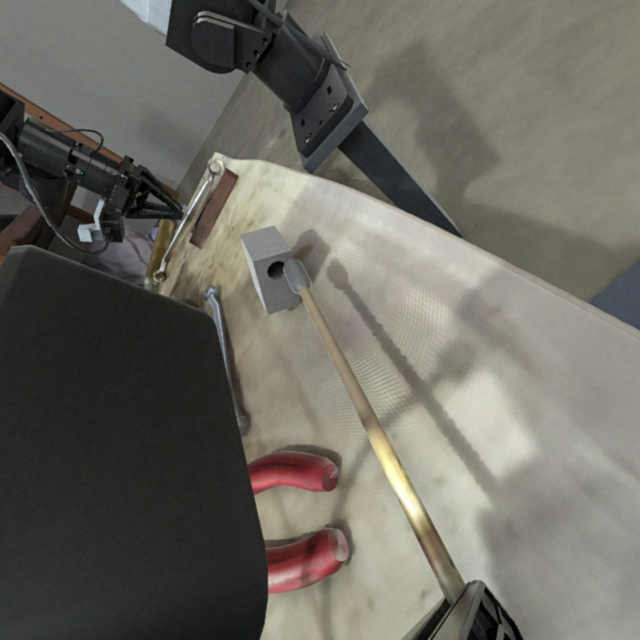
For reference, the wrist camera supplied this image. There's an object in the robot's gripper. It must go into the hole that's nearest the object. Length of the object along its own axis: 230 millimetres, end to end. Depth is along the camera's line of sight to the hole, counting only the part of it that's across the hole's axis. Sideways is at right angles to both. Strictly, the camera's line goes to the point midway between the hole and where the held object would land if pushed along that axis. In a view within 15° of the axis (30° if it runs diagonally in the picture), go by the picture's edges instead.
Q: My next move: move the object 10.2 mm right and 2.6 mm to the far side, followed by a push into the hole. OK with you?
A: Not yet. That move goes the wrong way. Swing the object's tail end 4 degrees right, pivoting on its leading end. Move the object 10.2 mm left and 2.6 mm to the far side. Then guide it straight in.
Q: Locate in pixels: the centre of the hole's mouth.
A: [277, 270]
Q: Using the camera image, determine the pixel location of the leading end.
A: [292, 267]
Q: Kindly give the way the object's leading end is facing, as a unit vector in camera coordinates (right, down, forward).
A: [-0.32, -0.63, 0.70]
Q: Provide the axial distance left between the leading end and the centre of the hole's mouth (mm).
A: 10.2 mm
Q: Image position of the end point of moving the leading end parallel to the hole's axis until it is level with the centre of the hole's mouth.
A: [288, 260]
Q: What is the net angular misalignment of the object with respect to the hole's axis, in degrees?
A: 4 degrees
